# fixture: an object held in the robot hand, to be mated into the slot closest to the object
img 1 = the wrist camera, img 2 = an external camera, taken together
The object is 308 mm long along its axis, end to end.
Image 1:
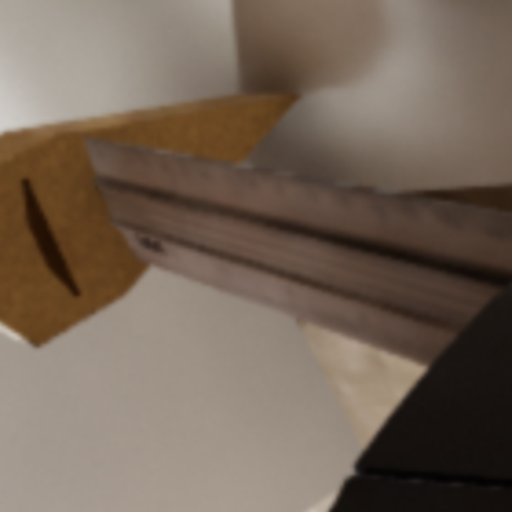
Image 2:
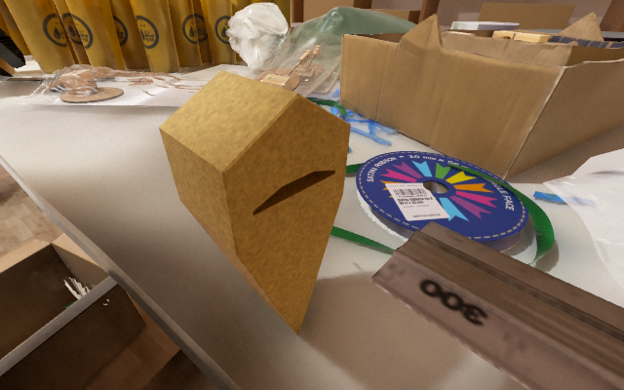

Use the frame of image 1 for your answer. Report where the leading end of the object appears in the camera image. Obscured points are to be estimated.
(107, 200)
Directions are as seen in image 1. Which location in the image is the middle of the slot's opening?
(45, 240)
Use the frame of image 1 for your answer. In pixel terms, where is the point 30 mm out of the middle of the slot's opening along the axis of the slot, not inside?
(92, 253)
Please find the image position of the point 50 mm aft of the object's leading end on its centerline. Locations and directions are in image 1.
(198, 226)
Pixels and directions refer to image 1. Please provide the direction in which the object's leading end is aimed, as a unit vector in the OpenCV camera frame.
[-0.36, 0.03, 0.93]
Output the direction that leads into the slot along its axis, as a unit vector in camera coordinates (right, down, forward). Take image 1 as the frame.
[-0.39, 0.06, 0.92]
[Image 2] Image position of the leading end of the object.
(404, 244)
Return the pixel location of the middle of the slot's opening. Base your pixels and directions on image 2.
(298, 185)
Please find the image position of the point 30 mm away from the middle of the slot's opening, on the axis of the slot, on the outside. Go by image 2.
(384, 235)
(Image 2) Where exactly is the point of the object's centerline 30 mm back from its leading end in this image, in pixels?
(536, 315)
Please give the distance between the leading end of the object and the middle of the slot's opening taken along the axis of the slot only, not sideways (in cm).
3.18 cm
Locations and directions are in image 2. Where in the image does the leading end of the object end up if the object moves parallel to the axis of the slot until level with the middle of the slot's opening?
(319, 195)
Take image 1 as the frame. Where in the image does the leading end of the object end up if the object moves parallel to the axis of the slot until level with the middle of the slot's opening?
(56, 192)
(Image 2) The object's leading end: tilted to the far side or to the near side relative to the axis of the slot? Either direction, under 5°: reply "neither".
neither
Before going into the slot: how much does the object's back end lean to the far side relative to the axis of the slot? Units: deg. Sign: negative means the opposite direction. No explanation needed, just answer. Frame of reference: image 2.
-3
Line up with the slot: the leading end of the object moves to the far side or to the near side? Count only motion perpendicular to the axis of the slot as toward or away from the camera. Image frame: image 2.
Near side
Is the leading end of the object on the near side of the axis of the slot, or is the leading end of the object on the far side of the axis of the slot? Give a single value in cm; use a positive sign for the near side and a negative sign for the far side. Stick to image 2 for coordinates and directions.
-1.25
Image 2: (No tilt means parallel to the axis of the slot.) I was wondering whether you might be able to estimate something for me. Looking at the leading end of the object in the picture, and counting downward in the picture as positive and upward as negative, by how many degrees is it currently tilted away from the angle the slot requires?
+2°
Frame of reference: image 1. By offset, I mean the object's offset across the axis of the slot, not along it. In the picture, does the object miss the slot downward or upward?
It misses upward in the picture.
